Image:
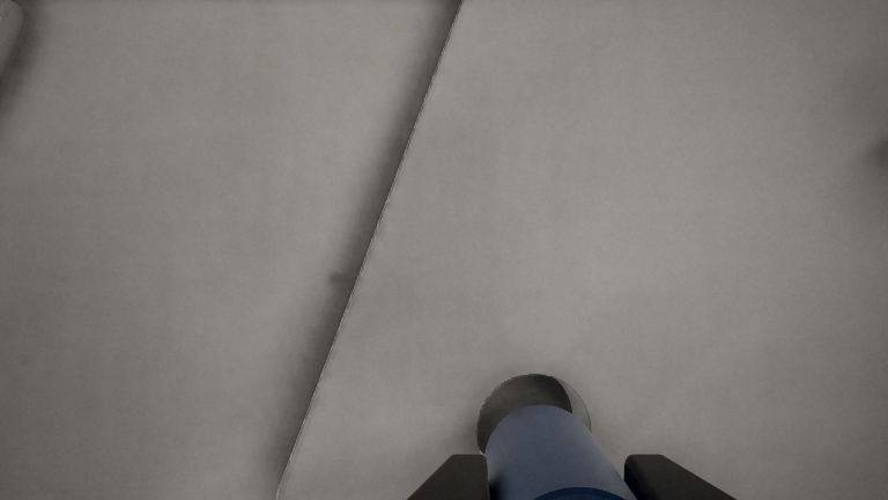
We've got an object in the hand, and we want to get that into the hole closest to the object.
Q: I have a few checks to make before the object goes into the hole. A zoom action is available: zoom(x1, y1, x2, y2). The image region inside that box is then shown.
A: zoom(420, 260, 660, 500)
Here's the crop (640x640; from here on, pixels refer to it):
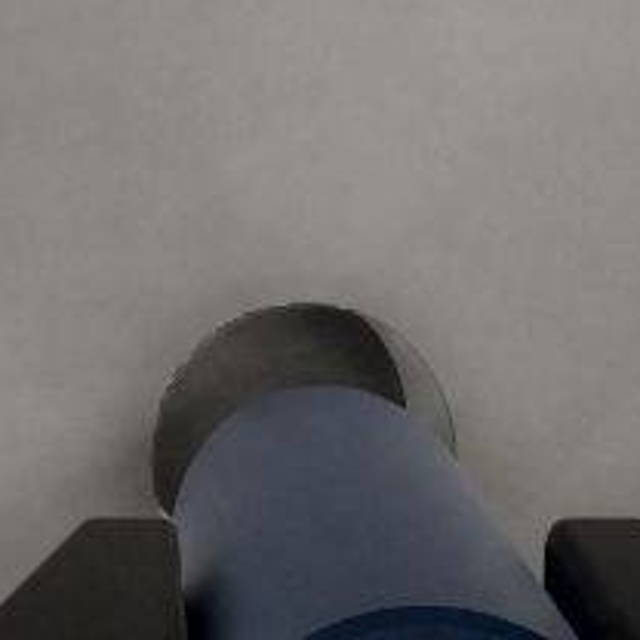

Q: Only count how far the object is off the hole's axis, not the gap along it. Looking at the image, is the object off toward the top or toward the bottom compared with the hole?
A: It's off toward the bottom of the image.

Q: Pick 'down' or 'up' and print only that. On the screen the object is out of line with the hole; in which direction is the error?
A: down

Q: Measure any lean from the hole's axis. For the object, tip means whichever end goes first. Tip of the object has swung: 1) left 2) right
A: 2

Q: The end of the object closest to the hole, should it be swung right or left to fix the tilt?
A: It should be swung left.
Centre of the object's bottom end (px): (324, 536)
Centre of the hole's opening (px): (304, 457)
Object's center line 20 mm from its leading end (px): (354, 627)
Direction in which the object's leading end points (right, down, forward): [0.04, 0.03, 1.00]
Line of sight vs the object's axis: 12°

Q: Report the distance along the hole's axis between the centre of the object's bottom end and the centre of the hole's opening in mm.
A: Hard to tell when looking along the axis: about 0 to 11 mm. A look from the side would help.
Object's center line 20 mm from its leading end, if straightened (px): (394, 622)
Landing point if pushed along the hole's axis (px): (310, 519)
